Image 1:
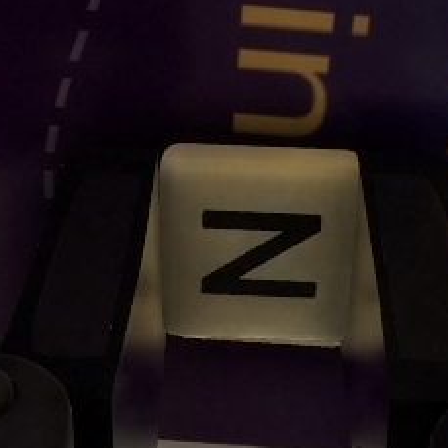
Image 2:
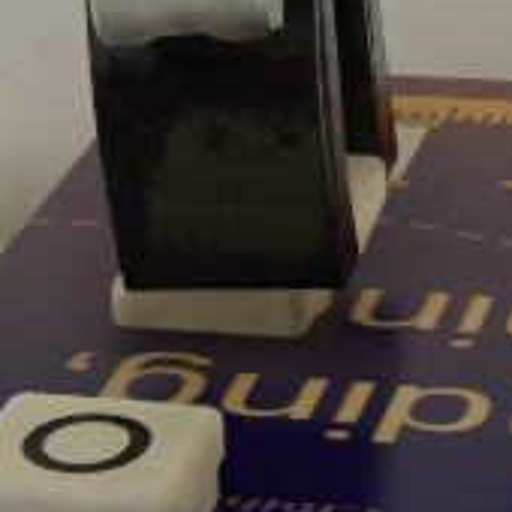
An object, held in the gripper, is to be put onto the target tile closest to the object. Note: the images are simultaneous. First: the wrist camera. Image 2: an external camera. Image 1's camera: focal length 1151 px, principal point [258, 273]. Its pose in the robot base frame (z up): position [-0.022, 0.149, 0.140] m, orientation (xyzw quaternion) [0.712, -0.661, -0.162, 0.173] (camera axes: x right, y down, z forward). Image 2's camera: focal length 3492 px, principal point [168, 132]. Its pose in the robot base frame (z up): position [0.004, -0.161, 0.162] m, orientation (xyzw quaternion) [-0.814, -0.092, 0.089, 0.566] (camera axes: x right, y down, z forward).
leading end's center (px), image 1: [259, 236]
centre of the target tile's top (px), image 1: [265, 266]
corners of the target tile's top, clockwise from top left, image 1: [174, 172], [370, 185], [348, 352], [167, 340]
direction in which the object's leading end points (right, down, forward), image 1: [0.01, -0.47, 0.88]
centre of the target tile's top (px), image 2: [227, 253]
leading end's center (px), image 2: [275, 226]
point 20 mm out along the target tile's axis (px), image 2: [220, 59]
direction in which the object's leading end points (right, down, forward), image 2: [0.05, 0.94, 0.34]
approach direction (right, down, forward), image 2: [0.04, 0.94, 0.34]
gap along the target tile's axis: 3 mm
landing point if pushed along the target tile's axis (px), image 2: [276, 252]
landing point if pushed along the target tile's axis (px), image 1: [259, 224]
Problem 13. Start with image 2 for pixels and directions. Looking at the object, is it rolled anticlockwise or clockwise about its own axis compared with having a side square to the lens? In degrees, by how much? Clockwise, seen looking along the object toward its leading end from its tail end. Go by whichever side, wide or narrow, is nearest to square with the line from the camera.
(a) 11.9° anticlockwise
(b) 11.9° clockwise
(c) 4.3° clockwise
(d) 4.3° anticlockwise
b
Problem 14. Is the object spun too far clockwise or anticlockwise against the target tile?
anticlockwise
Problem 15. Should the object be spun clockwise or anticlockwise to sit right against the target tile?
clockwise
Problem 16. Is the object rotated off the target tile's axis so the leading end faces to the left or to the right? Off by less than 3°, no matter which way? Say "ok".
ok
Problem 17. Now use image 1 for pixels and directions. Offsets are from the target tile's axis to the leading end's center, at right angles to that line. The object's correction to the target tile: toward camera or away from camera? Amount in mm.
Away from camera, 5 mm.
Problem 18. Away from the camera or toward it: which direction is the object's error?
Toward the camera.
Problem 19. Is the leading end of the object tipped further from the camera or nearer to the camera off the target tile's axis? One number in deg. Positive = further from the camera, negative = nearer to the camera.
-0.5
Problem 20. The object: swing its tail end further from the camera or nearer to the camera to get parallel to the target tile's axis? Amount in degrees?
nearer, 0.5°
